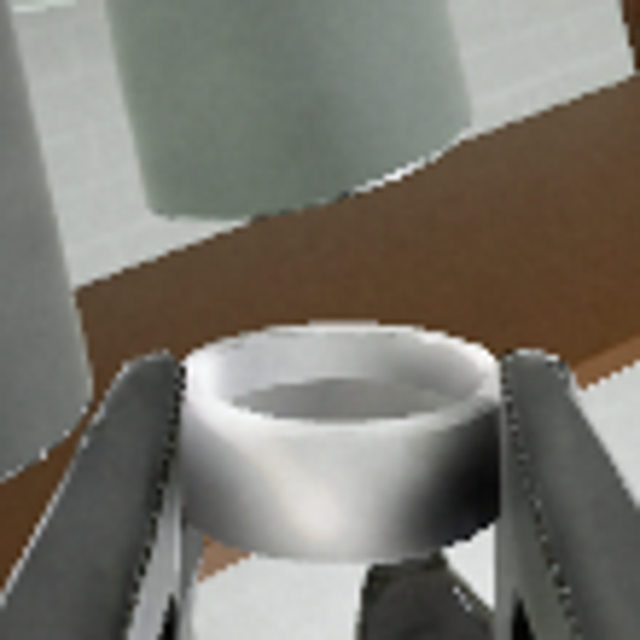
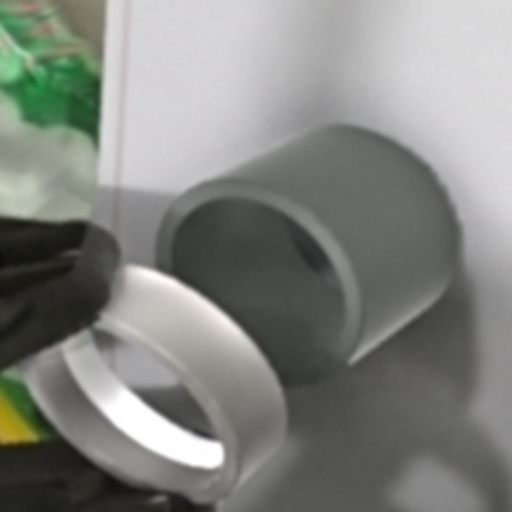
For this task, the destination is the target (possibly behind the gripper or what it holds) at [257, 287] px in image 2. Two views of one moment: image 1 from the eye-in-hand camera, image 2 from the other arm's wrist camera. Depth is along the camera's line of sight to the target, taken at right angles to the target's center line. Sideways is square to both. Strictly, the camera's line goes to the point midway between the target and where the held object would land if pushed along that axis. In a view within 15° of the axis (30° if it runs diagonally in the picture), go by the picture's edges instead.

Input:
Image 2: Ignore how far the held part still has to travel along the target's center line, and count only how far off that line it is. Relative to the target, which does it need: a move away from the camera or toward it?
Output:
away
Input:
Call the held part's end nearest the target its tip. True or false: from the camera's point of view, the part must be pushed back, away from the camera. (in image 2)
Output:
True
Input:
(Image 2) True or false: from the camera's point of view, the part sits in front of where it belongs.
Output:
True
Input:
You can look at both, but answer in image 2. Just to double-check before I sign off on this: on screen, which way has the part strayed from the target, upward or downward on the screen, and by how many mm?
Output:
Downward, 2.5 mm
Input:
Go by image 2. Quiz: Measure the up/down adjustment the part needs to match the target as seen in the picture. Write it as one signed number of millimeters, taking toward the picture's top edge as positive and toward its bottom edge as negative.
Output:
+2.5 mm
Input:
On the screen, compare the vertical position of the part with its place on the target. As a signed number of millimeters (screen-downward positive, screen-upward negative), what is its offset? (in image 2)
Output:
+2.5 mm
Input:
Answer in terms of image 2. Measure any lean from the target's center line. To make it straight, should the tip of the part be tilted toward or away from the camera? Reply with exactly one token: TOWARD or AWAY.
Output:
AWAY
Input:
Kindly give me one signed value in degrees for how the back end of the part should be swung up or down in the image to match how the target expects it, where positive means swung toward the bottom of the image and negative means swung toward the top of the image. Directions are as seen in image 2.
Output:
-7°
